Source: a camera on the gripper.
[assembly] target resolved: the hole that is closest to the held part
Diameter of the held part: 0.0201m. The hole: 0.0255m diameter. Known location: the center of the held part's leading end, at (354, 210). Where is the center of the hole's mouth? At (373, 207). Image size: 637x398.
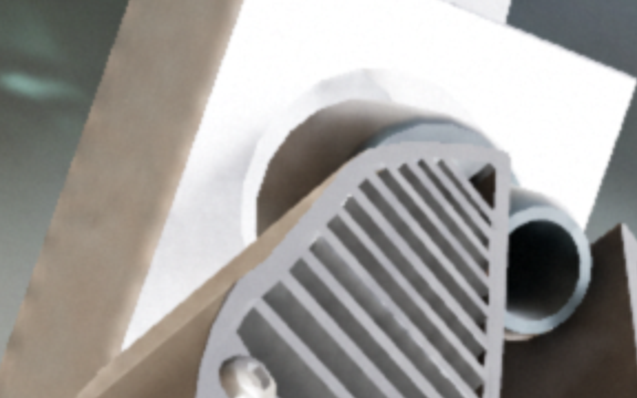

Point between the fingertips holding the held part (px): (448, 289)
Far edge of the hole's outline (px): (490, 247)
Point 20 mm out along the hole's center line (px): (468, 239)
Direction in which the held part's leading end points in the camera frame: [-0.49, -0.16, 0.85]
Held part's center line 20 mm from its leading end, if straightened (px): (451, 244)
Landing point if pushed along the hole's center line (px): (336, 203)
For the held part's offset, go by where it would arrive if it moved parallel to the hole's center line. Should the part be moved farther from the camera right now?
Yes
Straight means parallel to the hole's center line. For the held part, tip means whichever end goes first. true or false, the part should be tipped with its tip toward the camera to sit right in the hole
false
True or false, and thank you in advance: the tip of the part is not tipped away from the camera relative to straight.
True
